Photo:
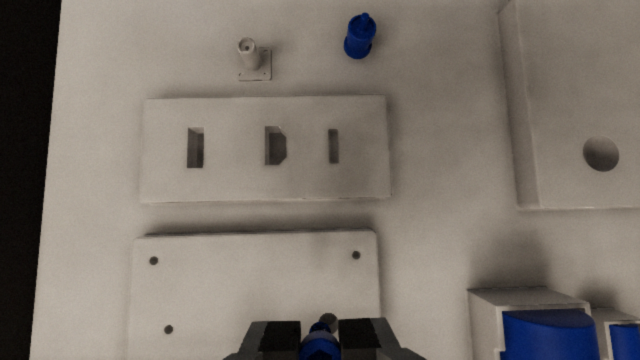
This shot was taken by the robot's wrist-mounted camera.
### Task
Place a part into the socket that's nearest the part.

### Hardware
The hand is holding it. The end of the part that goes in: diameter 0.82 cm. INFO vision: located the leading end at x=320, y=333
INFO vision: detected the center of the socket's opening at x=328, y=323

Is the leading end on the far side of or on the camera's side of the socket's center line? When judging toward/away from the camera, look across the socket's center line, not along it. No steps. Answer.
camera's side
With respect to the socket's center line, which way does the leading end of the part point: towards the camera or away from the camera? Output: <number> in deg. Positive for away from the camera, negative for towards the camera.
+9
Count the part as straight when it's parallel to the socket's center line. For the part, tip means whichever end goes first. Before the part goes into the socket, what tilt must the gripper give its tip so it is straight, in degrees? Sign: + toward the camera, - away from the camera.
+9°
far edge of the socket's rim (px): x=329, y=334
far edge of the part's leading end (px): x=320, y=346
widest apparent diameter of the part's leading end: 25 px
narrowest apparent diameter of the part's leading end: 22 px
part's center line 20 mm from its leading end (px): x=320, y=354
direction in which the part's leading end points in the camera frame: [0.00, 0.27, 0.96]
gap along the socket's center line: 17.6 mm
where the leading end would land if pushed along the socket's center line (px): x=319, y=314
